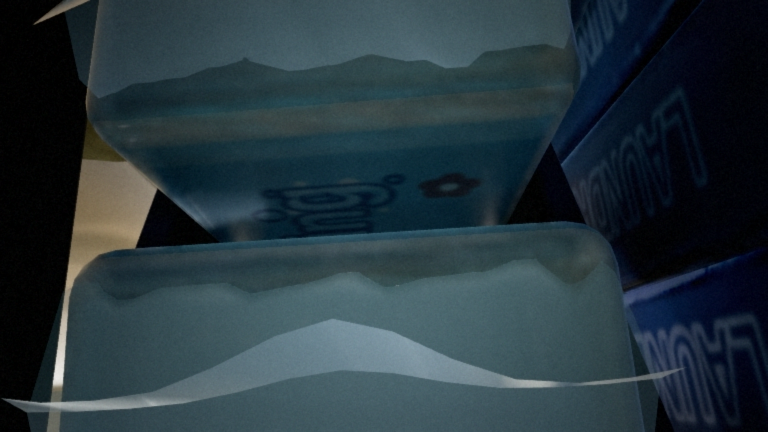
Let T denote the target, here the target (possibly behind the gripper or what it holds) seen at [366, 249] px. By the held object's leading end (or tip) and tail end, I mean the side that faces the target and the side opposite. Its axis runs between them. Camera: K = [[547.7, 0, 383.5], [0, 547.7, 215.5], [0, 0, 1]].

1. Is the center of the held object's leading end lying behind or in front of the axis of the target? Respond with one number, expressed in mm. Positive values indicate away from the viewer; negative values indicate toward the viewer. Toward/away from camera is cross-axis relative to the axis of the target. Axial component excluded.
0.7

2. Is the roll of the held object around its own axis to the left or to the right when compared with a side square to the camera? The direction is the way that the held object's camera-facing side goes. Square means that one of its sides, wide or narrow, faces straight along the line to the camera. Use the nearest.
left

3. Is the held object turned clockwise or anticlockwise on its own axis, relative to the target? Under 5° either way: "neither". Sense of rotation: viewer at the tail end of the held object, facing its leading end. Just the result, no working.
neither

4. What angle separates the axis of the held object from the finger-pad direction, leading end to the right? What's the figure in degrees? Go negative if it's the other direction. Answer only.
0.1

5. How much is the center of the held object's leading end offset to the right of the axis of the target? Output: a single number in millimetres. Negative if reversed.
-0.4

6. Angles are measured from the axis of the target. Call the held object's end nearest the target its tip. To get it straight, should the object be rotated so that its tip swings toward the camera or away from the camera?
Away from the camera

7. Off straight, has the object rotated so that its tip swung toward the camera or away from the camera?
Toward the camera

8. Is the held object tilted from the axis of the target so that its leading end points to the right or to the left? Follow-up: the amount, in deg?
right, 0.2°
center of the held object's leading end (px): [366, 284]
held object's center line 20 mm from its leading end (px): [373, 405]
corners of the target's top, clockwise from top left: [84, 137], [581, 96], [473, 292], [287, 306]
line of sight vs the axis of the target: 74.0°
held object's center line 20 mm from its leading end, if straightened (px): [373, 405]
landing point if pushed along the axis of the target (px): [364, 251]
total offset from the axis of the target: 0.8 mm
